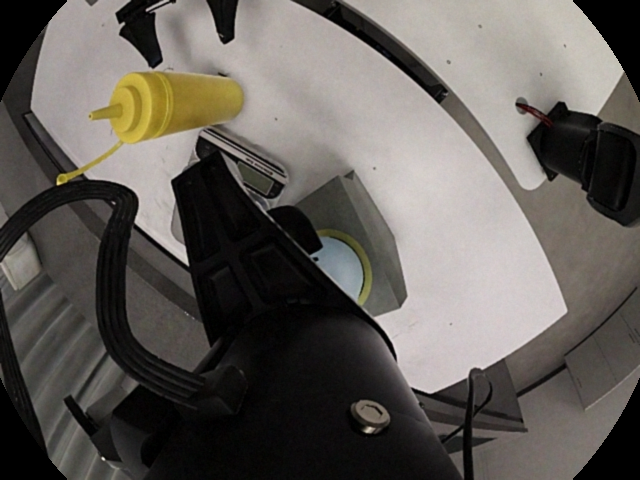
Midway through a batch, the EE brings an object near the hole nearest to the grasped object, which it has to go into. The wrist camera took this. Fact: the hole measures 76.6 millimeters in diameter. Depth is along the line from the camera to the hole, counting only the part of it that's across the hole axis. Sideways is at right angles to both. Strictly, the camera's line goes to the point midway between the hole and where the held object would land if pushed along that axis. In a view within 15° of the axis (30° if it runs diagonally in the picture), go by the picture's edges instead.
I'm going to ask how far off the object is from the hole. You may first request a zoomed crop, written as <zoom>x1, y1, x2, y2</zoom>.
<zoom>300, 210, 430, 340</zoom>
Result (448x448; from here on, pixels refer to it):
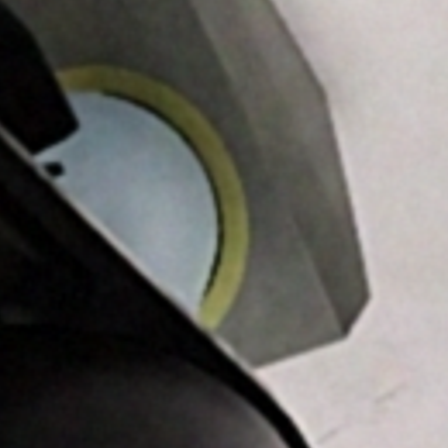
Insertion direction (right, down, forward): [0.51, -0.08, 0.85]
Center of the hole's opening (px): [97, 223]

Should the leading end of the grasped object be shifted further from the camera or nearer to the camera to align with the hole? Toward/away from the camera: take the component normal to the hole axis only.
Further

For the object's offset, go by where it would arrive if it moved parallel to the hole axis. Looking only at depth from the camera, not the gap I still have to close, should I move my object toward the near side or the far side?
Toward the far side.
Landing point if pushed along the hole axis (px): [106, 217]

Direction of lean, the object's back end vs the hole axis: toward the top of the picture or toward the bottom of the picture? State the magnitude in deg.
Down, 12°

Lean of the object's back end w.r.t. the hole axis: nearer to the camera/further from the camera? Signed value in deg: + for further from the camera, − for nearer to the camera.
-19

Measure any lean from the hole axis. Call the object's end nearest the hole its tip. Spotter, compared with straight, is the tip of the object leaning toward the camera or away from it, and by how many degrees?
Away from the camera, 19°
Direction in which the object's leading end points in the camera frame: [0.15, -0.14, 0.98]
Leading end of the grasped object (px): [75, 230]
